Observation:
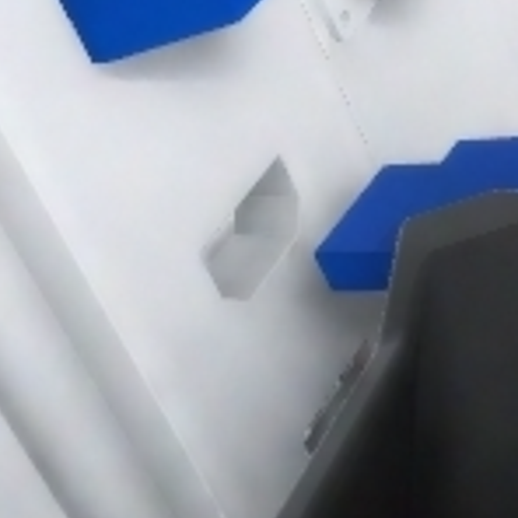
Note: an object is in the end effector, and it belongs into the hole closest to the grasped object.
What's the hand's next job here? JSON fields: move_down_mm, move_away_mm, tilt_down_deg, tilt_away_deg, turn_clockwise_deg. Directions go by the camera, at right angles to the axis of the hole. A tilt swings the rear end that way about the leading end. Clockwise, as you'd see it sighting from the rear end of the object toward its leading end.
{"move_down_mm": 0.1, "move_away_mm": -5.5, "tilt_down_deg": 1, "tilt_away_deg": 3, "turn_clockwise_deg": 0}
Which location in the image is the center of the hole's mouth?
[258, 235]
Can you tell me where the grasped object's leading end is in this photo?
[363, 236]
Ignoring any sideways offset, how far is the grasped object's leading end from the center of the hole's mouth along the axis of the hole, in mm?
12 mm
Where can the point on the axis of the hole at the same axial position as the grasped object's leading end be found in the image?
[336, 236]
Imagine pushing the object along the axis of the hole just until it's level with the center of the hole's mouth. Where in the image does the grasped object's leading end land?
[286, 234]
